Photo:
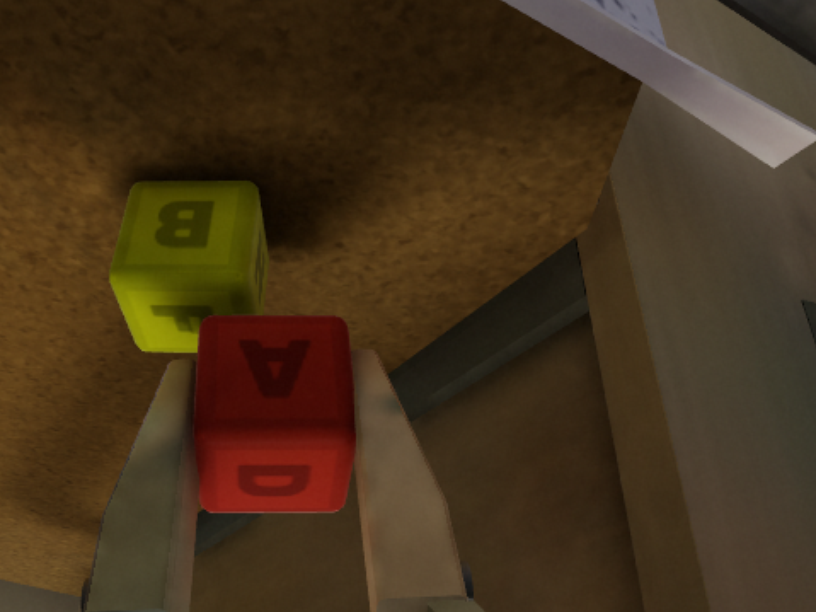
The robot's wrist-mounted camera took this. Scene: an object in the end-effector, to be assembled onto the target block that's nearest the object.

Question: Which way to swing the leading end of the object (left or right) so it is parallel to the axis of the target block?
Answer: Right

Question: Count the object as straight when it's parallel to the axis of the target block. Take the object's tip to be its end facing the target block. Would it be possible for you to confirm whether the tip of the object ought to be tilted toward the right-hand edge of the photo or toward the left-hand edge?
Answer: It ought to be tilted toward the right-hand edge.

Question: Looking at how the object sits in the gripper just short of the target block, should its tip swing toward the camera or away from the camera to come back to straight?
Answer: Its tip should swing 6.4° toward the camera.

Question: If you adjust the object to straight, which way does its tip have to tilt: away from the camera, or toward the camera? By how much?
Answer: Toward the camera, 6.4 degrees

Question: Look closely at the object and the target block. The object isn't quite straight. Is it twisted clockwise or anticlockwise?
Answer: clockwise

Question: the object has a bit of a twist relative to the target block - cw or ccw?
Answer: cw

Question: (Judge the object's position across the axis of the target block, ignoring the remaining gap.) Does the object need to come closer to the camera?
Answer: No.

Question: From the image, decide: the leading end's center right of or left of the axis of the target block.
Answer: Right

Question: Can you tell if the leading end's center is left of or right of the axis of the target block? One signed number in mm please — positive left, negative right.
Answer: -22.2

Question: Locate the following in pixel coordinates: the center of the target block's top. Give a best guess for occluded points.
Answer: (186, 321)

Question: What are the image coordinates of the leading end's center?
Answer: (272, 355)

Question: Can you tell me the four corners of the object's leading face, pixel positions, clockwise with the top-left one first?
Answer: (202, 310), (345, 311), (333, 394), (206, 394)

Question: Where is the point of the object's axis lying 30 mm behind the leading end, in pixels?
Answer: (274, 463)

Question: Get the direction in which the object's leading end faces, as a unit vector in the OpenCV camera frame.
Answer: [-0.02, -0.75, 0.66]

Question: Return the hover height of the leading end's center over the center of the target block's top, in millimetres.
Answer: 8.7 mm

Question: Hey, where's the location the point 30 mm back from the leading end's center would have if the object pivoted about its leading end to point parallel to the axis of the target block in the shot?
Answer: (261, 469)

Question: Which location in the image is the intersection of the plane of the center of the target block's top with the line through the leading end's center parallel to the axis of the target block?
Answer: (274, 325)
